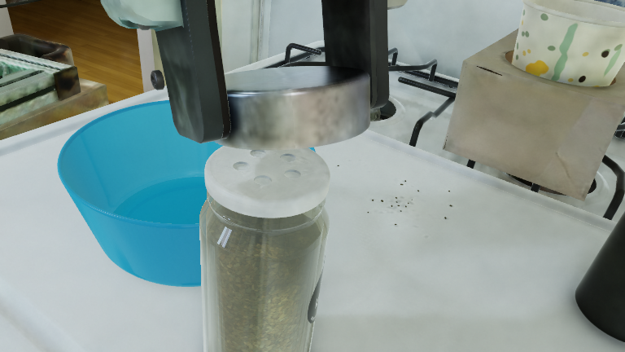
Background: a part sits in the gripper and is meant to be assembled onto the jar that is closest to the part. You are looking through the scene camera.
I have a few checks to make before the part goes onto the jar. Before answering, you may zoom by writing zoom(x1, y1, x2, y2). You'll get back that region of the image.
zoom(180, 90, 440, 350)
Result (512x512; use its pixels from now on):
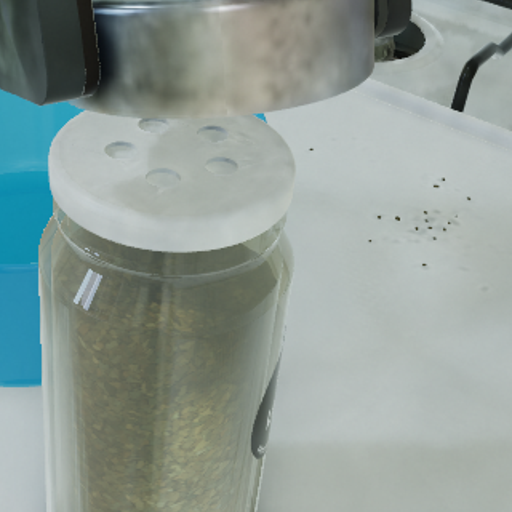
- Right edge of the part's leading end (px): (372, 64)
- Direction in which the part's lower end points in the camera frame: [0.05, 0.94, 0.34]
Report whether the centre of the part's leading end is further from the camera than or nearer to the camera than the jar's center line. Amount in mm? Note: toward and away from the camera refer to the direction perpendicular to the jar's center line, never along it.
7 mm nearer
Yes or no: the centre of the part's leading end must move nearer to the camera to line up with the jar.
No
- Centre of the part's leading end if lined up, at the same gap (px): (180, 50)
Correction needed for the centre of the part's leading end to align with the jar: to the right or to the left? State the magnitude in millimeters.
5 mm left
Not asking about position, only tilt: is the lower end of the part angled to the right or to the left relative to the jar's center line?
Right
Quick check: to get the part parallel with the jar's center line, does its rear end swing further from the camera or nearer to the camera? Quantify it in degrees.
12.9° nearer
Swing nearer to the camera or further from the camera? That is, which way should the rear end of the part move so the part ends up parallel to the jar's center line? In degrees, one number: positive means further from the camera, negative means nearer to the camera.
-12.9
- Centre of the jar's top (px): (174, 149)
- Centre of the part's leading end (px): (215, 74)
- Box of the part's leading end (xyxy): [54, 40, 373, 121]
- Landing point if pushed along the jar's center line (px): (206, 176)
